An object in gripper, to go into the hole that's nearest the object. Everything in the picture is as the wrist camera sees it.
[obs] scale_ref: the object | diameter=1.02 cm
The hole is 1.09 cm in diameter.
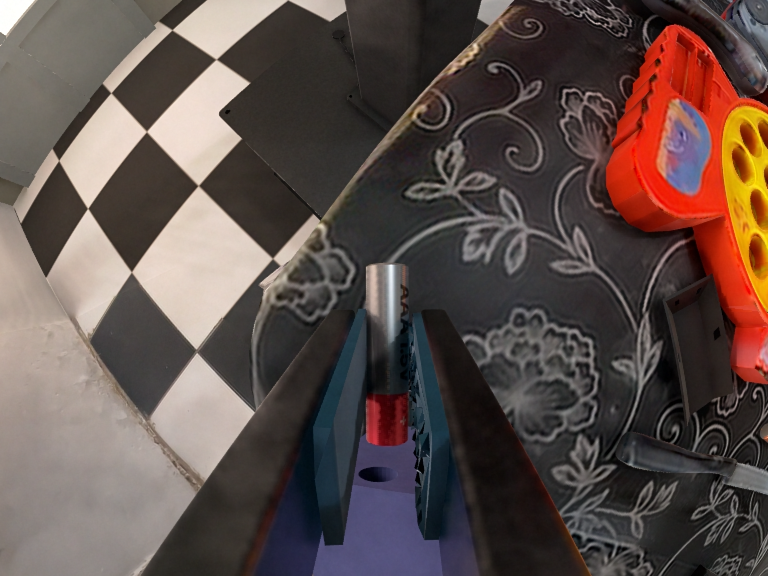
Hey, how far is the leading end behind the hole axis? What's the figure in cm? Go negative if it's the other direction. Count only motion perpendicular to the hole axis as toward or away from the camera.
-0.90
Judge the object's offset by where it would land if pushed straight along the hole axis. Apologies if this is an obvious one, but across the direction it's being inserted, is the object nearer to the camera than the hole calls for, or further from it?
nearer
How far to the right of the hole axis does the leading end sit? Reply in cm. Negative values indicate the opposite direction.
0.23
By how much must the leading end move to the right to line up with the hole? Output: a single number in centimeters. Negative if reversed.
-0.23
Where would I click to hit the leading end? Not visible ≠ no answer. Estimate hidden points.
[387, 444]
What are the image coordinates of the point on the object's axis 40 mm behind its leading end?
[387, 282]
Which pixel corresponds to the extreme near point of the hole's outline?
[377, 482]
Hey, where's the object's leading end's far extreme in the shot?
[387, 437]
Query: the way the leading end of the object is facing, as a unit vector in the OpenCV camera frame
[0.00, 1.00, -0.07]
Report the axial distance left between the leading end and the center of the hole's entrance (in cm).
1.23 cm
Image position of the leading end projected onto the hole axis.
[378, 433]
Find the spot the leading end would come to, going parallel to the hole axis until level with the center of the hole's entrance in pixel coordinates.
[386, 488]
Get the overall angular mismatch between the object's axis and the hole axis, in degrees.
1°
